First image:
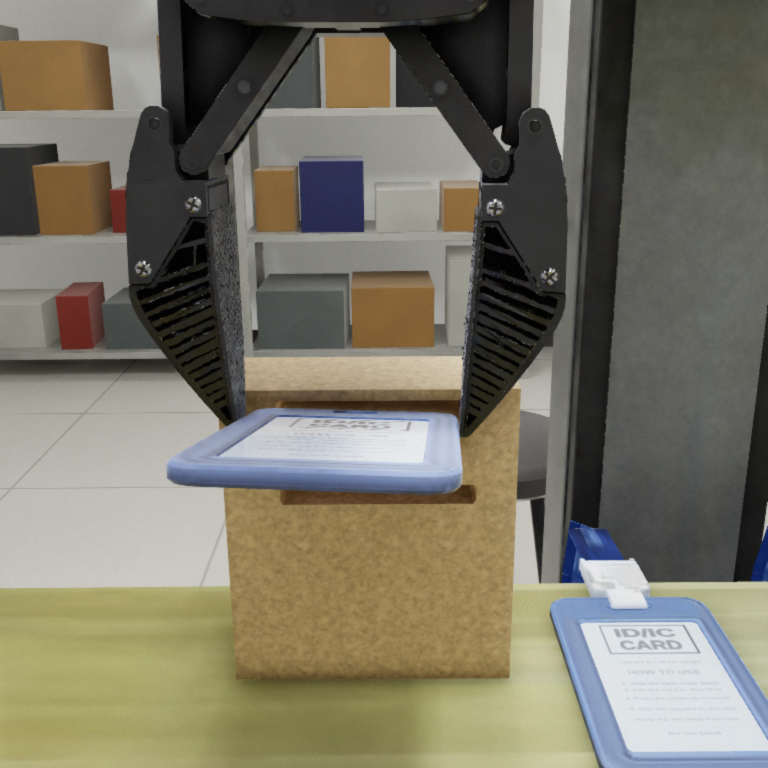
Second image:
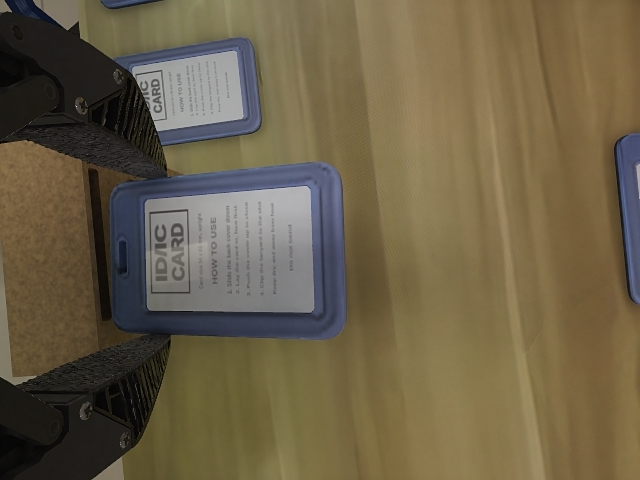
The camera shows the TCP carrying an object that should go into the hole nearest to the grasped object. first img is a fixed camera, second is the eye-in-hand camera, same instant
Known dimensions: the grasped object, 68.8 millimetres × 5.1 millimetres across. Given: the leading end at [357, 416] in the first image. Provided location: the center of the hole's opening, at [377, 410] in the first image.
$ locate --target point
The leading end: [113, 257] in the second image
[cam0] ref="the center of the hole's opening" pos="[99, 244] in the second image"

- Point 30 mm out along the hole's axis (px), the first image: [376, 441]
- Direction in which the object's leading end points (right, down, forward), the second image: [-0.95, 0.04, 0.31]
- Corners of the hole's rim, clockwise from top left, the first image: [275, 401], [478, 400], [478, 420], [276, 421]
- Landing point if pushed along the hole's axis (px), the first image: [358, 411]
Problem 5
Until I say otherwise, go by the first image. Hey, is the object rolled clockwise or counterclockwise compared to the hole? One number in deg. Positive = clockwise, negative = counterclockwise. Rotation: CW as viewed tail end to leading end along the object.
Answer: +1
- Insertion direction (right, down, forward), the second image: [-0.99, 0.11, 0.10]
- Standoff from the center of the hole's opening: 6 mm
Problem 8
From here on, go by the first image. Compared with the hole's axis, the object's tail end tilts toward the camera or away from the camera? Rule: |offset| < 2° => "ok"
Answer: Toward
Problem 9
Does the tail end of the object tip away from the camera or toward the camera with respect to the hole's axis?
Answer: Toward
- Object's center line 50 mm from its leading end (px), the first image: [340, 438]
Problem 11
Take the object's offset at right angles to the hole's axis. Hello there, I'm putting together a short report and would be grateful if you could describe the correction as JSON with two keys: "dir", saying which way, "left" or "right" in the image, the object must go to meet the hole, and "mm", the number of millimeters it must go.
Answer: {"dir": "right", "mm": 7}
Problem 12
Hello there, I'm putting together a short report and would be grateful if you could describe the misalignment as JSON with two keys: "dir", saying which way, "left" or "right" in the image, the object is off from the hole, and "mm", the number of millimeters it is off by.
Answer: {"dir": "left", "mm": 7}
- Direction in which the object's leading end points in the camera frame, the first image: [0.07, -0.09, 0.99]
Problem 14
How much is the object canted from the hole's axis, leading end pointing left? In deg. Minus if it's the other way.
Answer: -5
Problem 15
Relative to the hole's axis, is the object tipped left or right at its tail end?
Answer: Left
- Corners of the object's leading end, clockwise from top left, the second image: [107, 192], [116, 193], [118, 322], [110, 323]
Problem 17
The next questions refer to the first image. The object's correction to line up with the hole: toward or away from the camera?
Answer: Toward
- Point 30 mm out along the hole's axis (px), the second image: [161, 237]
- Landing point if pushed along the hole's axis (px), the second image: [101, 258]
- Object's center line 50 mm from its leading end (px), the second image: [206, 254]
